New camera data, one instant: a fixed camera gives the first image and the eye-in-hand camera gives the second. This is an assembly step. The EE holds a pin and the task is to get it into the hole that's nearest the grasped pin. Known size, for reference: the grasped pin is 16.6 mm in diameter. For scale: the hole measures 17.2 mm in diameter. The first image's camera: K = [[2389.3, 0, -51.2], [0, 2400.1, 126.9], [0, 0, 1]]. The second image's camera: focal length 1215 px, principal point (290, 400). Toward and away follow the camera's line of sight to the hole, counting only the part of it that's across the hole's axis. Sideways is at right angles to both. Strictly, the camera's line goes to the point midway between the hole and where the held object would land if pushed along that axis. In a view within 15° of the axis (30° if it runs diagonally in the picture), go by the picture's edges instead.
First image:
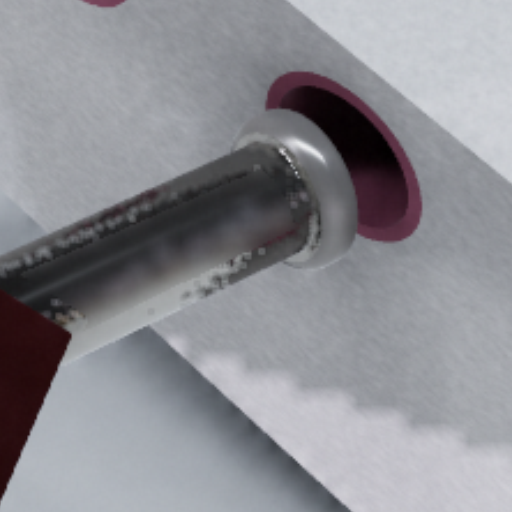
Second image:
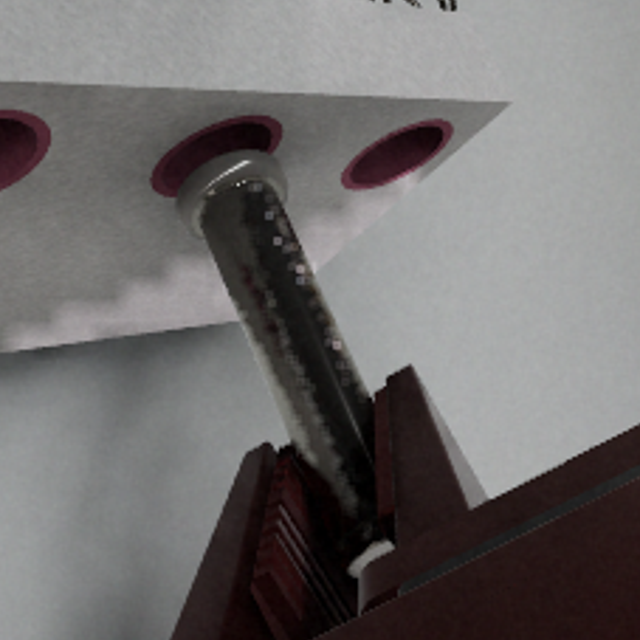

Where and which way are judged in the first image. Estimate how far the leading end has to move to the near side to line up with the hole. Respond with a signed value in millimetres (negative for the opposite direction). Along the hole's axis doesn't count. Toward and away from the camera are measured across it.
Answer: 0.2
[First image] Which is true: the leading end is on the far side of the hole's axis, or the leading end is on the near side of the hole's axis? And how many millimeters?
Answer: far side, 0.2 mm
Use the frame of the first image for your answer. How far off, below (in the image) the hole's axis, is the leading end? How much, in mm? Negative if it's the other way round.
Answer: -0.3
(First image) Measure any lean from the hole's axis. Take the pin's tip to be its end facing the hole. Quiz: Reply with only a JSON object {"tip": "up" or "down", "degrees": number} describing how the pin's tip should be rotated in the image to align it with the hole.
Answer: {"tip": "up", "degrees": 12}
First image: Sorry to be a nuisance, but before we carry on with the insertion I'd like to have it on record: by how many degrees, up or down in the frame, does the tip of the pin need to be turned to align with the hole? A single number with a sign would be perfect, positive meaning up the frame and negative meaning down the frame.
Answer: +12°
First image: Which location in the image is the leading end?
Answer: (306, 183)
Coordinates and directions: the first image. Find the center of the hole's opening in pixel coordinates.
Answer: (342, 157)
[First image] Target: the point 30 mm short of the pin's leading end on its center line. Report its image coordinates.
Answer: (65, 294)
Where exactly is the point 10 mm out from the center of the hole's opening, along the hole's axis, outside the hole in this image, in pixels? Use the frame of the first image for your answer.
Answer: (275, 213)
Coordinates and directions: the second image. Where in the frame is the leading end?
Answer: (228, 187)
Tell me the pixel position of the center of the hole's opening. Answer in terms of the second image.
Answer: (217, 157)
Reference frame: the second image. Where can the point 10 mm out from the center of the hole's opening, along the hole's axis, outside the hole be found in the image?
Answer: (244, 217)
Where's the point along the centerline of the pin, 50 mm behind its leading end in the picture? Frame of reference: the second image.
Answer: (360, 487)
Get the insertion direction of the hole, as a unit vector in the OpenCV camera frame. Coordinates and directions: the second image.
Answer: [-0.40, -0.89, 0.23]
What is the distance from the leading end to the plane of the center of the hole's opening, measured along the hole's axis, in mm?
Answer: 5.0 mm
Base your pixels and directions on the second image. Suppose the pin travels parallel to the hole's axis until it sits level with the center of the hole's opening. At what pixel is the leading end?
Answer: (215, 158)
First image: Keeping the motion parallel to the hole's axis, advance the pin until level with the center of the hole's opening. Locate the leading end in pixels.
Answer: (339, 156)
